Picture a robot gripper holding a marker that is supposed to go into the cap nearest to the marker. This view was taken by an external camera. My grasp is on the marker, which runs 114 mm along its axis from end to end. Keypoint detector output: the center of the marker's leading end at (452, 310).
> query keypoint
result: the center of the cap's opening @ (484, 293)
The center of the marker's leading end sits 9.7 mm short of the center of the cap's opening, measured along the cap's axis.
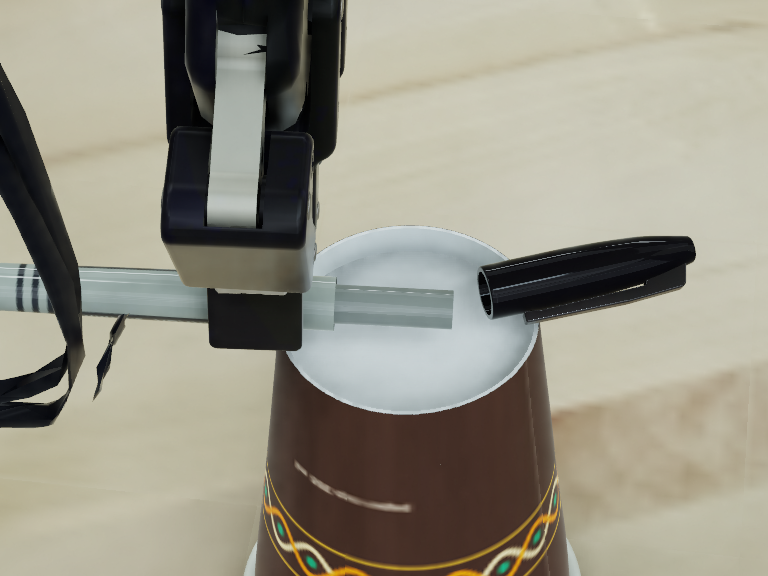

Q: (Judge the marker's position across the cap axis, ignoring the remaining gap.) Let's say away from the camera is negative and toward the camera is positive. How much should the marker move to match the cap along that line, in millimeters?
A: -7.1 mm
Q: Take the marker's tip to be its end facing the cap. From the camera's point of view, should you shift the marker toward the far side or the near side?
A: The far side
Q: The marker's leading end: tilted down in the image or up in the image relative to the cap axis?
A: Down
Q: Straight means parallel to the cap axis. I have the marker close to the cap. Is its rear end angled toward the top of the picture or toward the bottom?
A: Top
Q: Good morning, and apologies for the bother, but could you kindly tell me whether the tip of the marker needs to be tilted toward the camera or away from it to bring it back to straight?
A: Away
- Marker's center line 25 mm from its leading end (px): (342, 304)
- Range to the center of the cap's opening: 56.0 cm
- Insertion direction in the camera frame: [0.96, -0.21, 0.17]
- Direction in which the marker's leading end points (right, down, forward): [1.00, 0.05, -0.01]
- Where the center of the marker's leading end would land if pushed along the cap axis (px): (493, 301)
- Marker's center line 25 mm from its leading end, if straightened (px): (346, 333)
